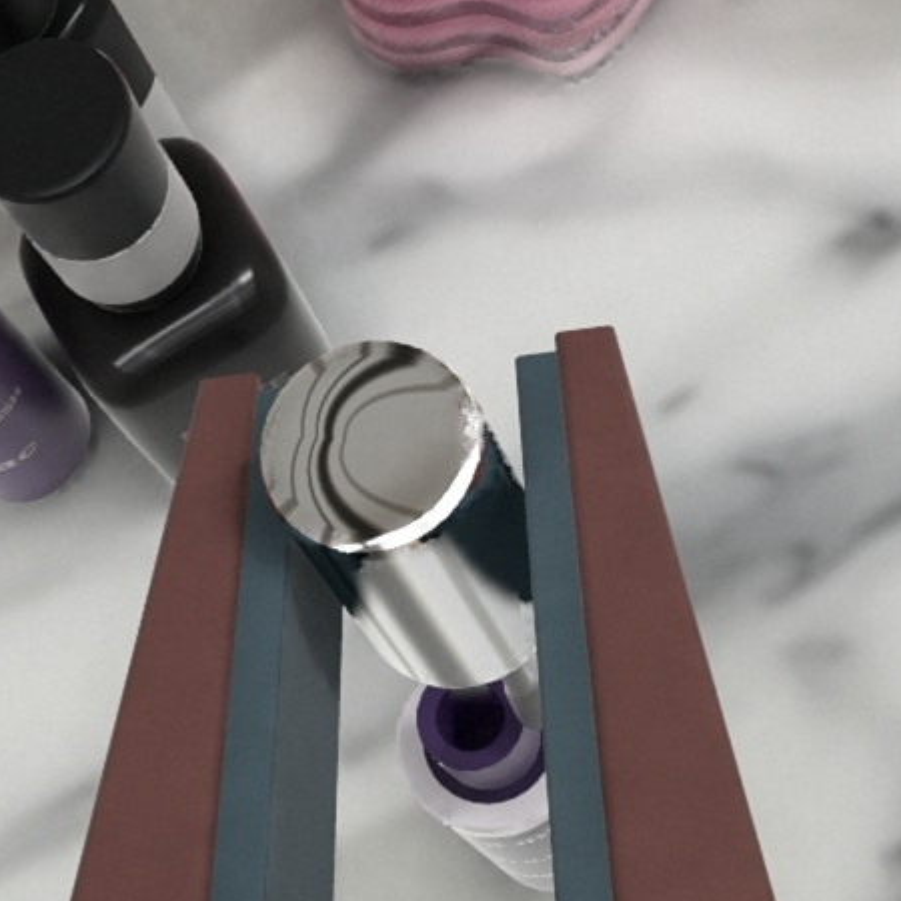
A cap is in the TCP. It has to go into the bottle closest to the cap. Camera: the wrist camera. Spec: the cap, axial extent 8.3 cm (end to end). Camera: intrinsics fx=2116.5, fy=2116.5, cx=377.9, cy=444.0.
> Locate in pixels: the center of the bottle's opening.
(470, 716)

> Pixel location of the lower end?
(536, 710)

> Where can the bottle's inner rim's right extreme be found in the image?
(505, 715)

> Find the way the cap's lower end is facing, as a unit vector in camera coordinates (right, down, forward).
[0.20, 0.32, 0.93]

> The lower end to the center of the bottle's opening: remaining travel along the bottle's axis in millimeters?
Can't tell exactly when looking along the axis: probably 0 to 9 mm. A look from the side would help.

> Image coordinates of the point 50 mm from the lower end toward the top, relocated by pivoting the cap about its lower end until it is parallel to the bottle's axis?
(462, 580)

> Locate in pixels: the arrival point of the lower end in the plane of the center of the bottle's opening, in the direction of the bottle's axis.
(537, 712)

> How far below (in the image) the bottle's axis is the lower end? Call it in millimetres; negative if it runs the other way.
0

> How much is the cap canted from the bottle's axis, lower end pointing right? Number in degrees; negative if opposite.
1

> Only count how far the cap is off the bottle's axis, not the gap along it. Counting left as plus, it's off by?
-7 mm

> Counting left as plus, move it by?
7 mm

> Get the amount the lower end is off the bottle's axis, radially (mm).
7 mm
